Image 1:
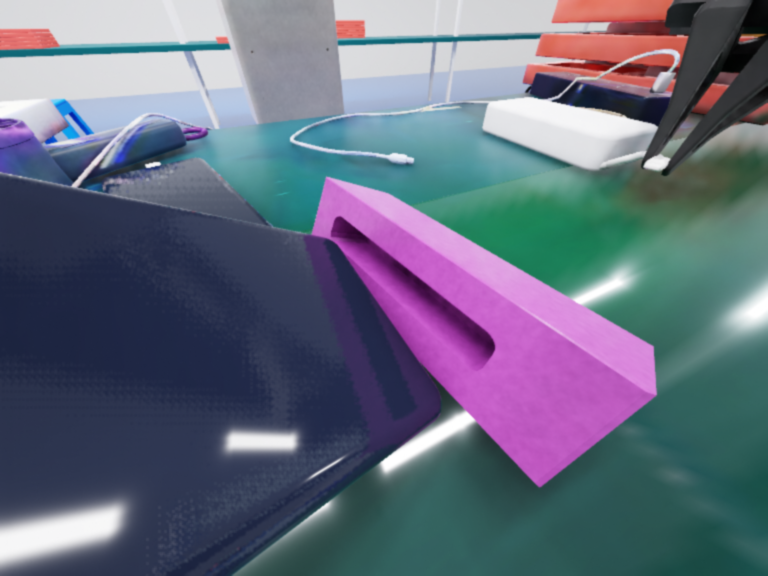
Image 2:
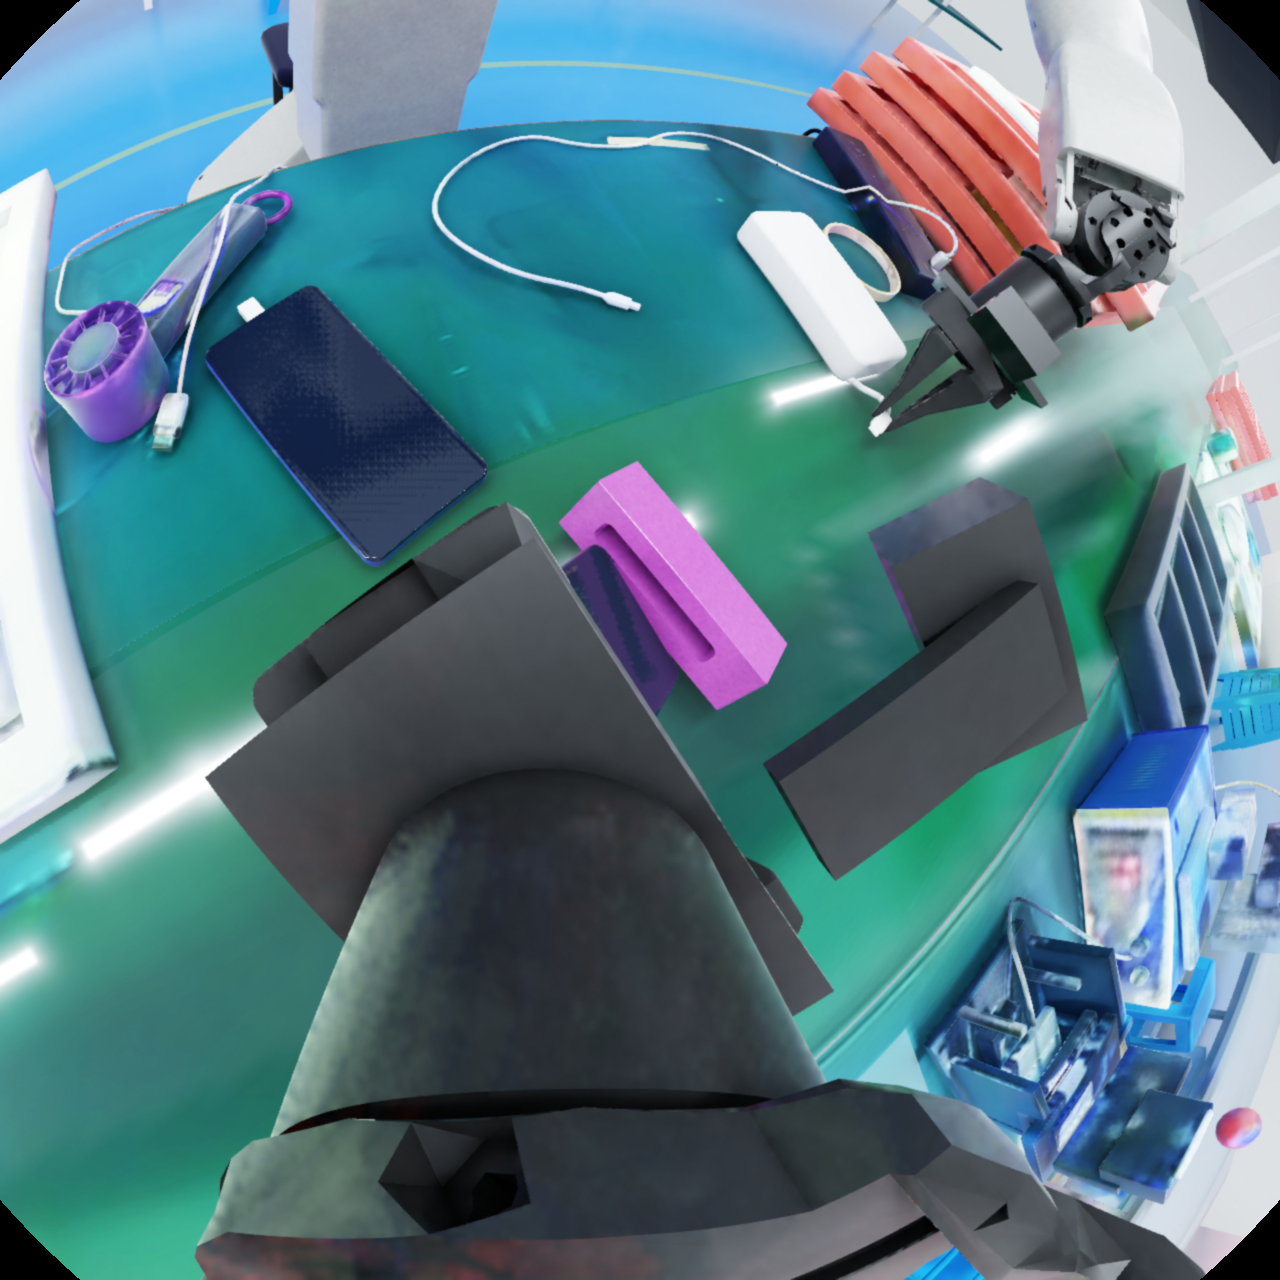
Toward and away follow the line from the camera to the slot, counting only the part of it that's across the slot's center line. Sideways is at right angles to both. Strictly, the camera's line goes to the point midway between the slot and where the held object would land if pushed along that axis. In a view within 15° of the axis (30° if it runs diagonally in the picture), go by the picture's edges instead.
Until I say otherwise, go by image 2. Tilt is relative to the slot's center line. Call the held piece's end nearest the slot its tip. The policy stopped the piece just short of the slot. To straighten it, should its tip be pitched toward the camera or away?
Its tip should be pitched toward the camera.
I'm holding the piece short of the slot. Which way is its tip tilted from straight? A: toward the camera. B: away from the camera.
B
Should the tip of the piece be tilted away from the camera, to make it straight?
No
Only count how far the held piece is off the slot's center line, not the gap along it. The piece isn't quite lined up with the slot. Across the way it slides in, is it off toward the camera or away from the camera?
away
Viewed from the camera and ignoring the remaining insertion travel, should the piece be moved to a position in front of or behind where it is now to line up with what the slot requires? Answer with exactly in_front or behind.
in_front
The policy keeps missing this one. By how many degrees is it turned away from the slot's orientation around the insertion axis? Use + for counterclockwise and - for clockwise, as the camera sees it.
-12°
